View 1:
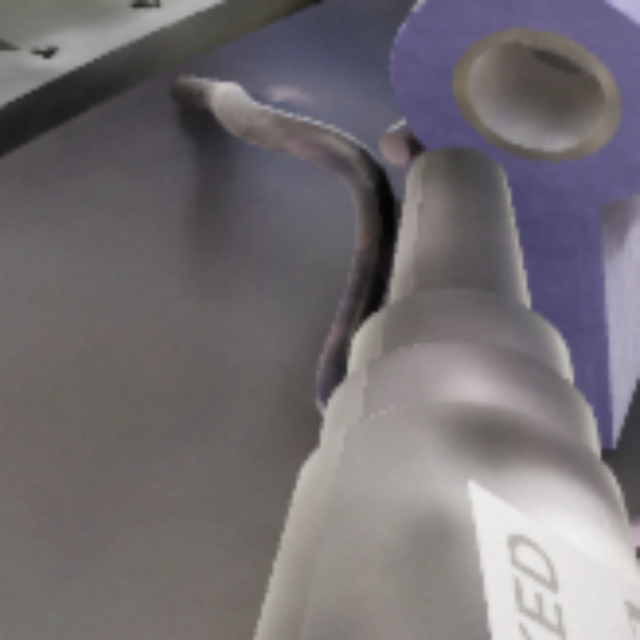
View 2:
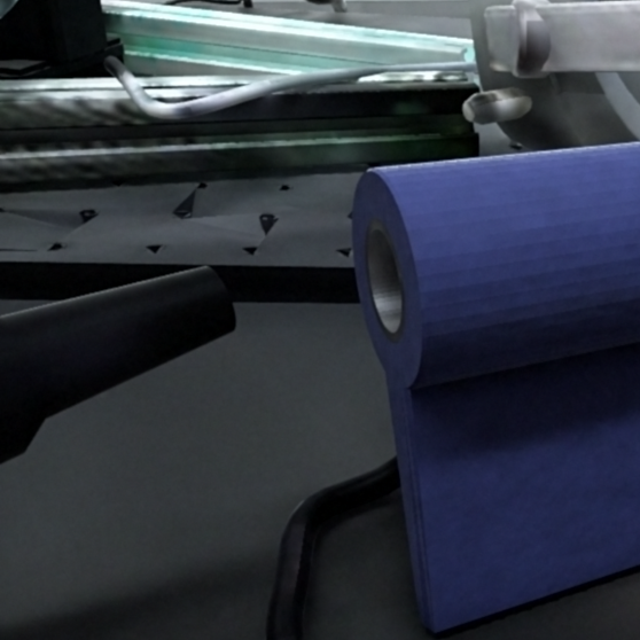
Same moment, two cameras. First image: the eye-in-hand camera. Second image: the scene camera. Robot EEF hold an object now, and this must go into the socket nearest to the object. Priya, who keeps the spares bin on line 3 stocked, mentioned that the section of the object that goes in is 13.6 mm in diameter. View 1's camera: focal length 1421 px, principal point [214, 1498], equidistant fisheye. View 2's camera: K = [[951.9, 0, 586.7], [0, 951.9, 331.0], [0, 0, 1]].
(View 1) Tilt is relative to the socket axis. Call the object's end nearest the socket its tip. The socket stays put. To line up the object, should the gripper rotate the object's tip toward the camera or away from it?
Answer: Rotate the tip 2° away from the camera.
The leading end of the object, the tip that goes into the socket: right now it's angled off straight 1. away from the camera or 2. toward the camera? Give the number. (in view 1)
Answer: 2
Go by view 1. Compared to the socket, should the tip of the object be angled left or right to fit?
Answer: Right.
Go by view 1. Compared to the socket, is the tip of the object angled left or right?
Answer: Left.
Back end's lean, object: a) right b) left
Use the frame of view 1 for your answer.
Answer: a
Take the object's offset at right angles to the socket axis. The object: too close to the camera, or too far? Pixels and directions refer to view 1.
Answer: Too far
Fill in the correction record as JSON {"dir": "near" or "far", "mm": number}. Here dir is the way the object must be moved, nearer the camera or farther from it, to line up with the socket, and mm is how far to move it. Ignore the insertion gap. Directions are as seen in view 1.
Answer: {"dir": "near", "mm": 1}
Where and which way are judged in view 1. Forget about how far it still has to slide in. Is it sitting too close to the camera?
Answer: No
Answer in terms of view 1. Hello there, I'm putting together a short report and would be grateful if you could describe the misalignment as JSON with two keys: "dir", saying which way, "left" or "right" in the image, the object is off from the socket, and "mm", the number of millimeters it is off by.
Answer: {"dir": "left", "mm": 3}
